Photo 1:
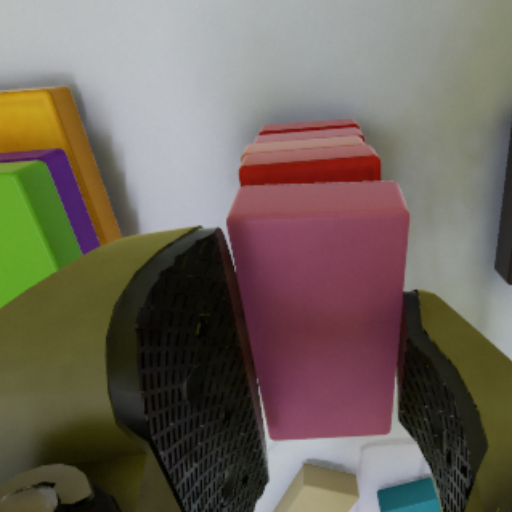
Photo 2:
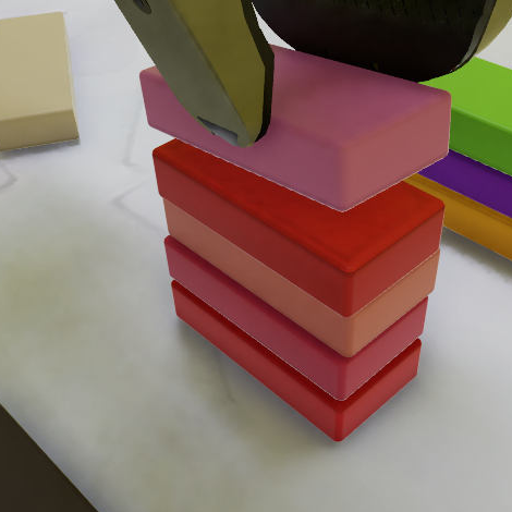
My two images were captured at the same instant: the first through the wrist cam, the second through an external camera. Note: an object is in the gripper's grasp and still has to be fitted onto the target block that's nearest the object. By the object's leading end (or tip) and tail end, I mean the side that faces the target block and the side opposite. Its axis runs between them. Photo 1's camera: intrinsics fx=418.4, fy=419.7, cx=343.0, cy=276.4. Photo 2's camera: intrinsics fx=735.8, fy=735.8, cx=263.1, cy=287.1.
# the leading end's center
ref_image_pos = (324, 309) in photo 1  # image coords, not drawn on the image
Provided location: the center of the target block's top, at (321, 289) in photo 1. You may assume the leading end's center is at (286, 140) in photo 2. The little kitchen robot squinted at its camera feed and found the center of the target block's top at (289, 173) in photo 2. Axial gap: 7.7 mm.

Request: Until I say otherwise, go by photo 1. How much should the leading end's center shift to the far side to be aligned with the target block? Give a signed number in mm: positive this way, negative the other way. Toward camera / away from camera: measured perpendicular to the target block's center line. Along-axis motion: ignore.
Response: -1
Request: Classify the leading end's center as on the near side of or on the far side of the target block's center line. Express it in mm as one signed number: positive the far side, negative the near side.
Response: 1
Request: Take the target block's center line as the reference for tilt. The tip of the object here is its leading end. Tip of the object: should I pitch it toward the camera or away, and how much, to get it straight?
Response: Away, 7°
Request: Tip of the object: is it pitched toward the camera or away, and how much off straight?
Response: Toward, 7°
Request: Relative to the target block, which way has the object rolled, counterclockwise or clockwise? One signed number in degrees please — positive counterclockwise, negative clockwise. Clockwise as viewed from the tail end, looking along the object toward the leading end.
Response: -2
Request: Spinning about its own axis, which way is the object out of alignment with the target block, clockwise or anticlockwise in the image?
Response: It's out clockwise.
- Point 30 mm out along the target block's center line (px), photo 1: (331, 376)
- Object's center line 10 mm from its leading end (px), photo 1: (325, 341)
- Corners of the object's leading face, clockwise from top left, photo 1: (236, 183), (399, 178), (384, 393), (273, 399)
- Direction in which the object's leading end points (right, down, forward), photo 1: [-0.05, -0.59, 0.81]
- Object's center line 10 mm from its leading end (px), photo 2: (282, 93)
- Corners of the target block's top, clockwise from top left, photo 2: (146, 149), (246, 99), (451, 200), (349, 274)
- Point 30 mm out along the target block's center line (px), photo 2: (286, 35)
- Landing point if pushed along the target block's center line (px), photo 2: (287, 172)
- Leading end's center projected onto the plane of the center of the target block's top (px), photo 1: (322, 291)
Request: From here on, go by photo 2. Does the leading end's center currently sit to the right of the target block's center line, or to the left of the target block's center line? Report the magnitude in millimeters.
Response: Left, 1 mm
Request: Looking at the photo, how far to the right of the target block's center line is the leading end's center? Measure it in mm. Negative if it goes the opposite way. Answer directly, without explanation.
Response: -1
